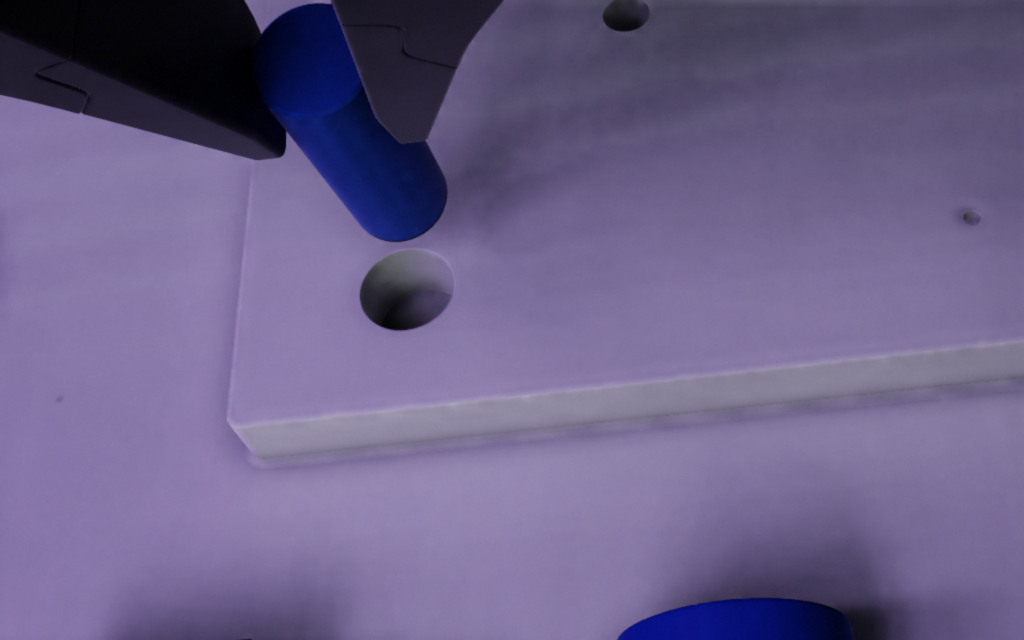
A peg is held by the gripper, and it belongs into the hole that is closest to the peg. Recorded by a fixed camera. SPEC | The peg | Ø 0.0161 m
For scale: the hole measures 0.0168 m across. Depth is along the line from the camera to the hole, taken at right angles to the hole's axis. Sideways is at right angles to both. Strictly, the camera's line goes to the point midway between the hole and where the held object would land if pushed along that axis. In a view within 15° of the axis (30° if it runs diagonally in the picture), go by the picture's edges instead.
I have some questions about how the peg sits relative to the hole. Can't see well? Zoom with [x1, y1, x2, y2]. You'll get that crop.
[190, 0, 700, 510]
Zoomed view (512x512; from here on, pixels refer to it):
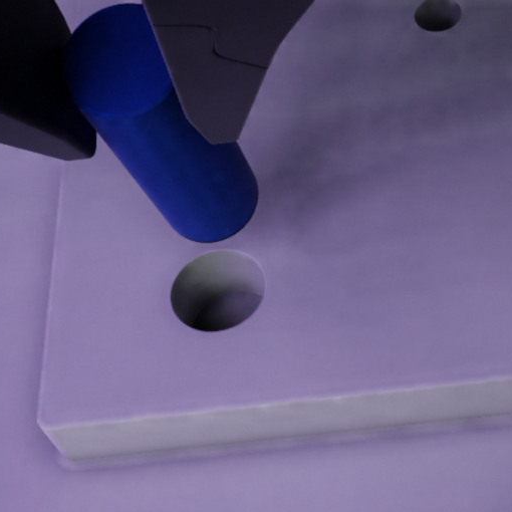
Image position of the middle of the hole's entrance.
(217, 289)
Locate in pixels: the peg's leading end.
(210, 197)
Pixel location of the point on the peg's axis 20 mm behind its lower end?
(179, 149)
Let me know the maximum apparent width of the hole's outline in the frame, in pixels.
97
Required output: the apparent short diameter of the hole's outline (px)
77
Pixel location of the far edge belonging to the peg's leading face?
(192, 157)
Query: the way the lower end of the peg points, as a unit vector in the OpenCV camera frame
[0.14, 0.26, 0.96]
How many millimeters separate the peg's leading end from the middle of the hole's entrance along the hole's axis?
18.6 mm
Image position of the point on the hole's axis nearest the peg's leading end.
(190, 227)
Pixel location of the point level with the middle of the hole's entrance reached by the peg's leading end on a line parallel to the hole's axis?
(236, 260)
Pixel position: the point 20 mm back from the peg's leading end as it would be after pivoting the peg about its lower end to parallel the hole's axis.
(178, 117)
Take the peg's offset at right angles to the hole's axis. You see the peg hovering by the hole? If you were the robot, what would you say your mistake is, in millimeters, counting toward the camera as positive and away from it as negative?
-4.3 mm
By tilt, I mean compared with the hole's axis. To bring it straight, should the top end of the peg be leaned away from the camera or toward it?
Lean it 15 degrees away from the camera.
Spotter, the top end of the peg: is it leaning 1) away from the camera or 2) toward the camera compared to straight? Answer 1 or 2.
2
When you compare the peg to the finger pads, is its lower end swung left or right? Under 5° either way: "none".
none
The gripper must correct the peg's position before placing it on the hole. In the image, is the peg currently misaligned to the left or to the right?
To the right
